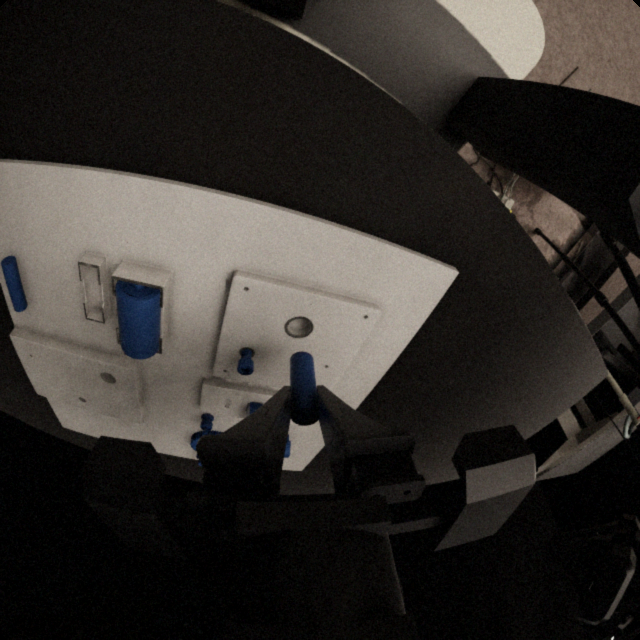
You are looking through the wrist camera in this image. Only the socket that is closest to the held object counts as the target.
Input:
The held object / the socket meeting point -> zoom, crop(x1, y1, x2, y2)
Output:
crop(230, 300, 390, 460)
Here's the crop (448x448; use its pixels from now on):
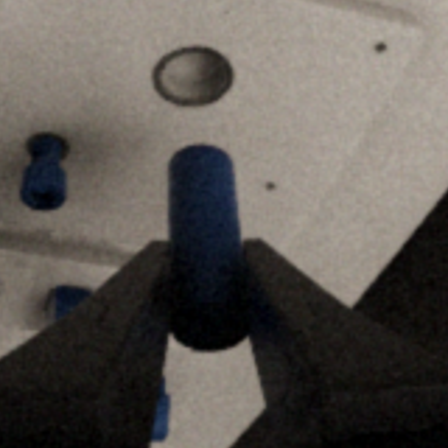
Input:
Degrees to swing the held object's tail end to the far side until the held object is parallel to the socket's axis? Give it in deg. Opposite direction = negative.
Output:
8
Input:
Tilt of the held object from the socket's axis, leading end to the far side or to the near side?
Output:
far side
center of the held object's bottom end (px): (200, 168)
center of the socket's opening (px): (192, 77)
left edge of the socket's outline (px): (160, 79)
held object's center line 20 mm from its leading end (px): (203, 227)
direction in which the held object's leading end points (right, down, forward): [-0.08, -0.55, 0.83]
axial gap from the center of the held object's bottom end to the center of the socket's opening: 32.5 mm
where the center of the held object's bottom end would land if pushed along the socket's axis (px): (193, 76)
